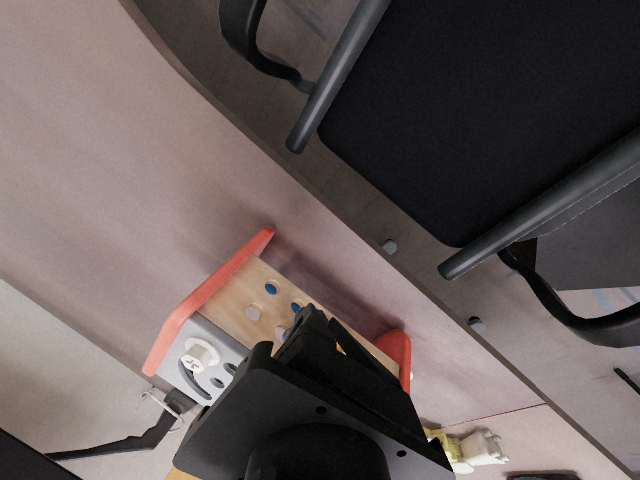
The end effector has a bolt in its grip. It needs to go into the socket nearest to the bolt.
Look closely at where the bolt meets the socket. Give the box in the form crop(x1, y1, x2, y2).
crop(240, 290, 340, 390)
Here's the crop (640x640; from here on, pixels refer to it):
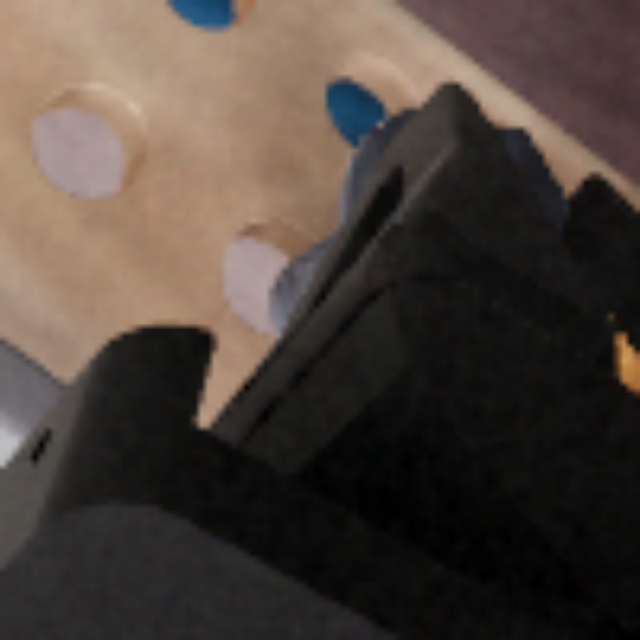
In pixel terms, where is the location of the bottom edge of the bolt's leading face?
(304, 361)
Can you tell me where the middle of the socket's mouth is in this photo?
(276, 276)
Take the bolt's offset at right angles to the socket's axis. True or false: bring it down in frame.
False
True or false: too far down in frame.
True
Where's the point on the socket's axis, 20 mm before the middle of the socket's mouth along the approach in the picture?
(335, 232)
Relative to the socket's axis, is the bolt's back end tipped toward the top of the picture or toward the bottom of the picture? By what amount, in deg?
Can't tell exactly from this view: somewhere between 22° up and 6° down. A closer look or another angle would help.
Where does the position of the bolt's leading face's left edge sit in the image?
(266, 300)
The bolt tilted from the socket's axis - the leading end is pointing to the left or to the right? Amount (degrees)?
Unclear from this view: probably between 23° left and 5° right. I'd look again from closer, or from another side.
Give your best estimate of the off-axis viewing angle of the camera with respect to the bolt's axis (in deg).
30°
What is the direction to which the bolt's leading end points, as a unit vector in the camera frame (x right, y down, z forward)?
[-0.54, 0.55, 0.63]
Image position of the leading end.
(310, 310)
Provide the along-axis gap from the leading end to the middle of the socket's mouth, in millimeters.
0.6 mm
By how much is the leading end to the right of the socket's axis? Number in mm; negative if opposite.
5.6
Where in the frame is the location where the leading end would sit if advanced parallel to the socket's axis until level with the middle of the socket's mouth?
(308, 311)
